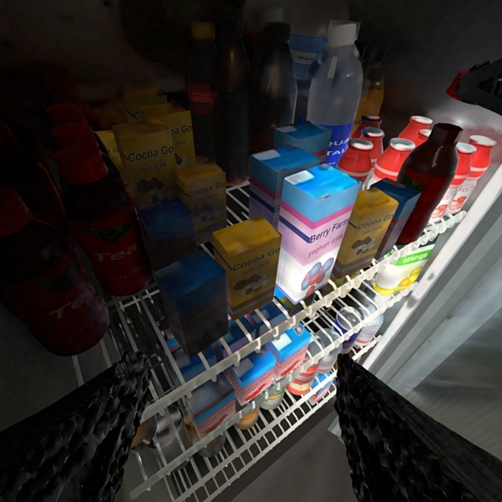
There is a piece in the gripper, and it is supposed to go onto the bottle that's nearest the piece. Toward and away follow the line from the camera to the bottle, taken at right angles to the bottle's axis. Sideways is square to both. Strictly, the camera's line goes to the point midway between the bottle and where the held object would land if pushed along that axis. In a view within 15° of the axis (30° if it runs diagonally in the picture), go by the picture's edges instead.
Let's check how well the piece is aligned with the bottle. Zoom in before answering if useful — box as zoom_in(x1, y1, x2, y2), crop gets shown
zoom_in(402, 70, 502, 170)
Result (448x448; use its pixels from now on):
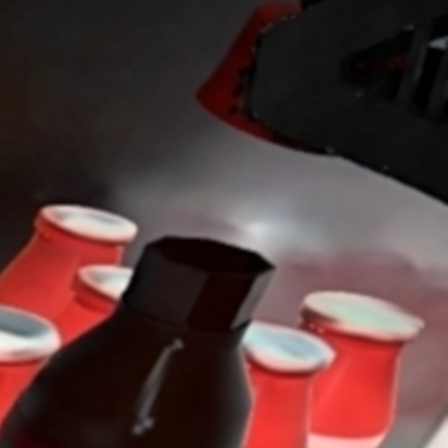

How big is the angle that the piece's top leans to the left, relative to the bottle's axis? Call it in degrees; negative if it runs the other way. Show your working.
Lower end at (274, 120)
10 mm back along its center line: (312, 64)
If it were straight, that would be at (303, 61)
The difference has a component of 10.7 px to the right
At about 6.05 px/mm, that's 10.7 / 6.05 = 1.8 mm
Its top leans asin(1.8 / 10) = 10° that way, so its lower end points to the left
=> -10

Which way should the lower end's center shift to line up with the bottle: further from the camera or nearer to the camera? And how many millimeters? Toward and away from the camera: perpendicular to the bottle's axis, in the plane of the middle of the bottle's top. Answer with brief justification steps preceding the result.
Lower end at (274, 120), bottle at (208, 255)
Gap along the axis ≈ 26.1 mm
Pushed straight on, it lands at (205, 257)
Its miss has a component of 3.2 px nearer to the camera
Scale that way ≈ 1.47 px/mm
Offset = 3.2 / 1.47 = 2.2 mm
=> 2.2 mm further

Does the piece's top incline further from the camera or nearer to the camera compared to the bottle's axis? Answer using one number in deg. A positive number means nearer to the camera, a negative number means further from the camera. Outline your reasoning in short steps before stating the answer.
If it were straight, the piece would be seen about 79° from end-on
It's seen about 77° from end-on
Its top leans 79 - 77 = 2° nearer to the camera, so its lower end points further from the camera
=> 2

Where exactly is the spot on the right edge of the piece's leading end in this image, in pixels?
(355, 150)

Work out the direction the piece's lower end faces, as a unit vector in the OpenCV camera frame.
[-0.15, 0.63, 0.76]

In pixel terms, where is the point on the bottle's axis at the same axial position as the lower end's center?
(277, 118)

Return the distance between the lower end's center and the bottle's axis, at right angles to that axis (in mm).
2.2
